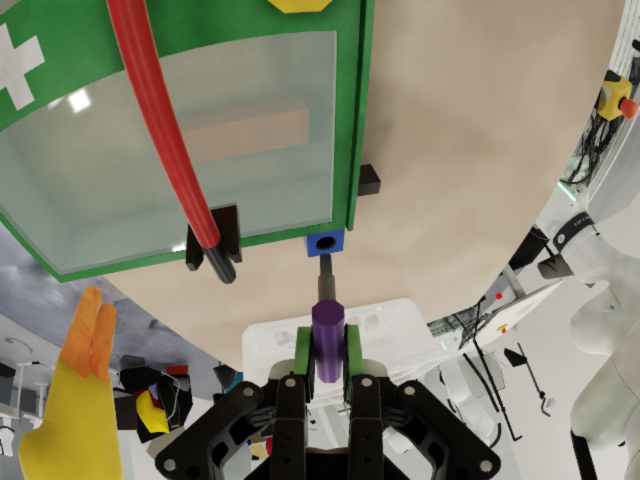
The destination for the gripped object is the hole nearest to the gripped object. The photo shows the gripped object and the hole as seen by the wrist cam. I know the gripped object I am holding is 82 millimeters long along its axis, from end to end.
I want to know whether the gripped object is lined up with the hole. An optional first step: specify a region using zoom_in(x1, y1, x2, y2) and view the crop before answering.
zoom_in(270, 200, 370, 300)
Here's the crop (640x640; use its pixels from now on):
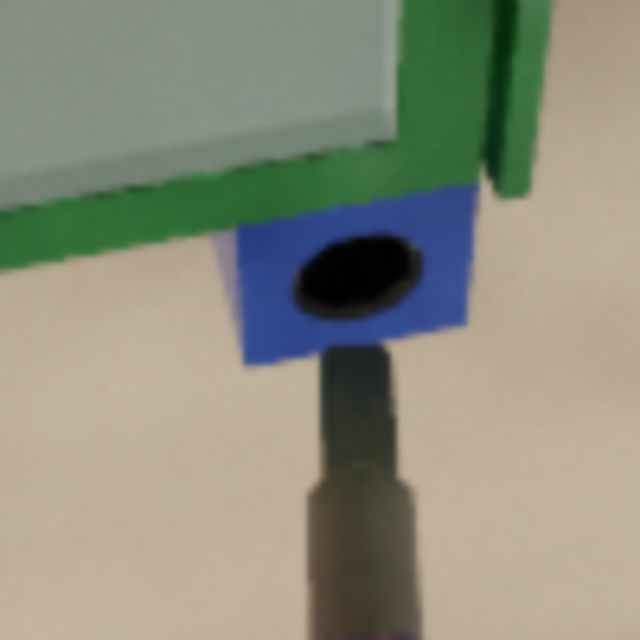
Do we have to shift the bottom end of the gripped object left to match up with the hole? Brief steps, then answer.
Leading end at (355, 362), hole at (358, 279)
Gap along the axis ≈ 11.3 mm
Pushed straight in, it lands at (332, 284)
Its miss has a component of 26.3 px left
Scale that way ≈ 8.62 px/mm
Offset = 26.3 / 8.62 = 3.1 mm
Answer: No
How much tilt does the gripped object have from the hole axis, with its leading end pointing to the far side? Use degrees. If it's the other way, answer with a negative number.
15
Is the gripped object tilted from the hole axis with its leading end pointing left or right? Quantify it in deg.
Right, 10°
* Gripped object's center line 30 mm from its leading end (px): (363, 564)
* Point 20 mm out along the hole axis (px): (401, 419)
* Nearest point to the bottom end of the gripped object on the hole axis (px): (382, 356)
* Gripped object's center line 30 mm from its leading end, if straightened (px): (425, 592)
